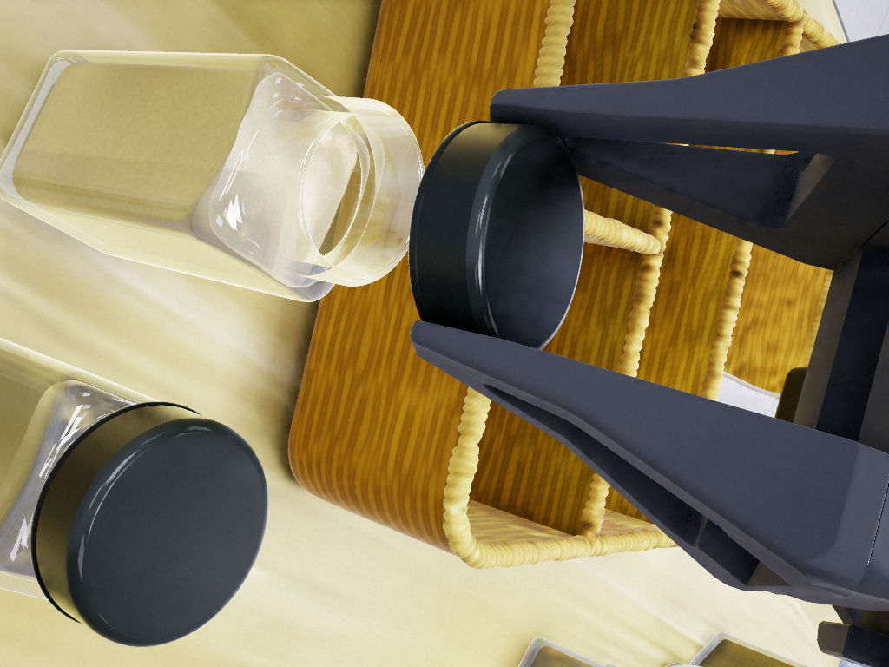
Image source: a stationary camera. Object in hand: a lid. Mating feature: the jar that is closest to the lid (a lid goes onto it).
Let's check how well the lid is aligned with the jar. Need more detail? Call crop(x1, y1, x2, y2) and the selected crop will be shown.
crop(180, 0, 620, 440)
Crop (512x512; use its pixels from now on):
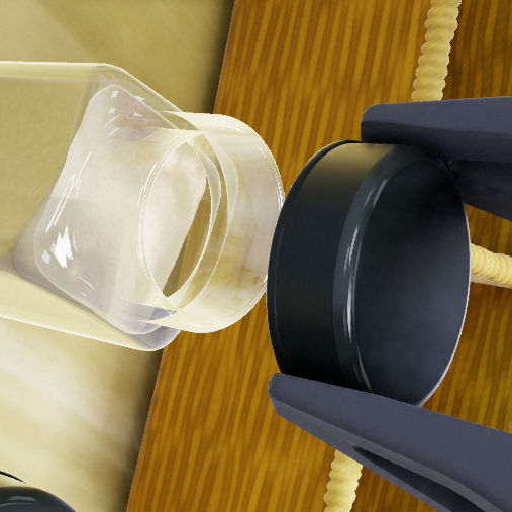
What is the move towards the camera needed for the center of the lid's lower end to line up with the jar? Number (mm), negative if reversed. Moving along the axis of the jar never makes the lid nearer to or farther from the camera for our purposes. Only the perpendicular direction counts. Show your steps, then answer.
Leading end at (341, 278), jar at (217, 227)
Gap along the axis ≈ 26.8 mm
Pushed straight on, it lands at (222, 257)
Its miss has a component of 10.3 px further from the camera
Scale that way ≈ 4.05 px/mm
Offset = 10.3 / 4.05 = 2.5 mm
Answer: 2.5
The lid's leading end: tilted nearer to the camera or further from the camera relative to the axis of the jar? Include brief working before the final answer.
If it were straight, the lid would be seen about 51° from end-on
It's seen about 60° from end-on
Its back end leans 60 - 51 = 9° further from the camera, so its leading end points nearer to the camera
Answer: Nearer
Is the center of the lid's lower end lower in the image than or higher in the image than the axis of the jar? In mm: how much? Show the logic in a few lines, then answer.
Leading end at (341, 278), jar at (217, 227)
Gap along the axis ≈ 26.8 mm
Pushed straight on, it lands at (222, 257)
Its miss has a component of 29.6 px toward the bottom of the picture
Scale that way ≈ 5.8 px/mm
Offset = 29.6 / 5.8 = 5.1 mm
Answer: Lower, 5.1 mm
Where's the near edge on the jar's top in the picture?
(135, 212)
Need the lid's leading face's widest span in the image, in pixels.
272 px
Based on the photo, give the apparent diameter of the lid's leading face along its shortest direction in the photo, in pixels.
138 px
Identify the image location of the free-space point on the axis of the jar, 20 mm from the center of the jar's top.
(304, 240)
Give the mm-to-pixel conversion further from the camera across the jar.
4.1
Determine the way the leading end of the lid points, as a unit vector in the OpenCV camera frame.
[-0.84, -0.13, 0.52]
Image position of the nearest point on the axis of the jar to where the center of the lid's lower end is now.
(336, 244)
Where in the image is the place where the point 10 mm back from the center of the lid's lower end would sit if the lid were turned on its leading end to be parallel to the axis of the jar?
(390, 286)
